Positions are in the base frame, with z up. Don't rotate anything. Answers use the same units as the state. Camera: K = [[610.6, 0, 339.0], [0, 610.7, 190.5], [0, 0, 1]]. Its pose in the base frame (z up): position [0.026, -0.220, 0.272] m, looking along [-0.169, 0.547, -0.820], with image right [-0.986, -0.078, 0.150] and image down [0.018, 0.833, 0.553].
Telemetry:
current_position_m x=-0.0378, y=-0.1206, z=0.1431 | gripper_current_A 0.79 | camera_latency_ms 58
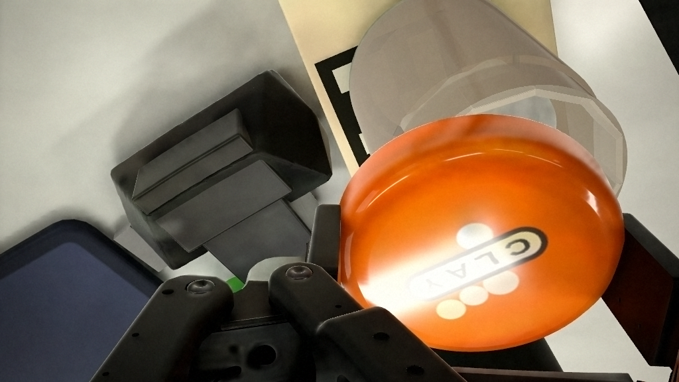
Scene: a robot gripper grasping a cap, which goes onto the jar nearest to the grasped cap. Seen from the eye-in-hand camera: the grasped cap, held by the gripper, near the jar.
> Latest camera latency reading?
58 ms
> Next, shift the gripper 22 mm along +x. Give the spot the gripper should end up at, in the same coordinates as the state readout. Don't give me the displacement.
x=-0.0158, y=-0.1206, z=0.1431
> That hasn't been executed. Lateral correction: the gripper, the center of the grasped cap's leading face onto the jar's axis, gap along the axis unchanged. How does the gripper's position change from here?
x=-0.0175, y=-0.0028, z=0.0000
